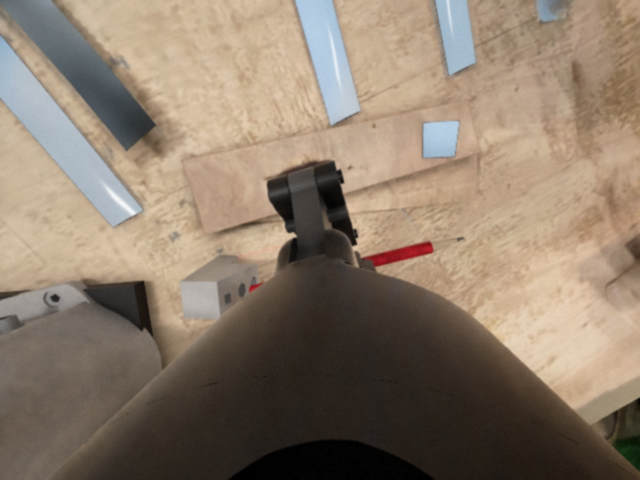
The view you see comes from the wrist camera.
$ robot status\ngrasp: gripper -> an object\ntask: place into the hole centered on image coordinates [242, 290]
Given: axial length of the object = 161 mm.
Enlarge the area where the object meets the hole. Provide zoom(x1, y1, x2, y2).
zoom(200, 250, 300, 350)
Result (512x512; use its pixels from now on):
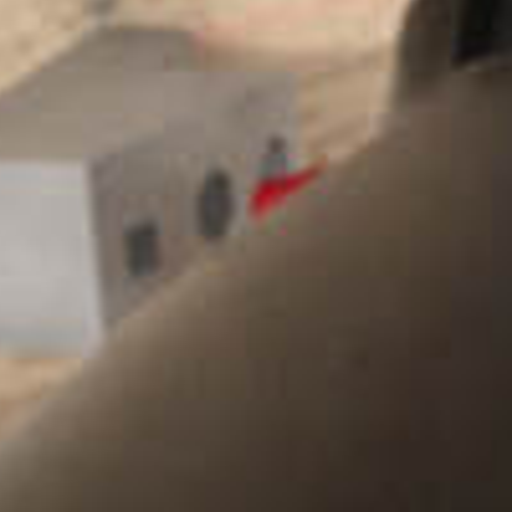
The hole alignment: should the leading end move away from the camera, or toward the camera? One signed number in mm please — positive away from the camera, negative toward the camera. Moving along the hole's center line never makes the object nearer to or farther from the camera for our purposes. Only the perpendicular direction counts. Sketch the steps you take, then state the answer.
Leading end at (261, 214), hole at (215, 206)
Gap along the axis ≈ 12.0 mm
Pushed straight in, it lands at (189, 213)
Its miss has a component of 25.6 px toward the camera
Scale that way ≈ 3.37 px/mm
Offset = 25.6 / 3.37 = 7.6 mm
So: 7.6
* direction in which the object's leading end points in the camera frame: [-0.96, 0.25, 0.09]
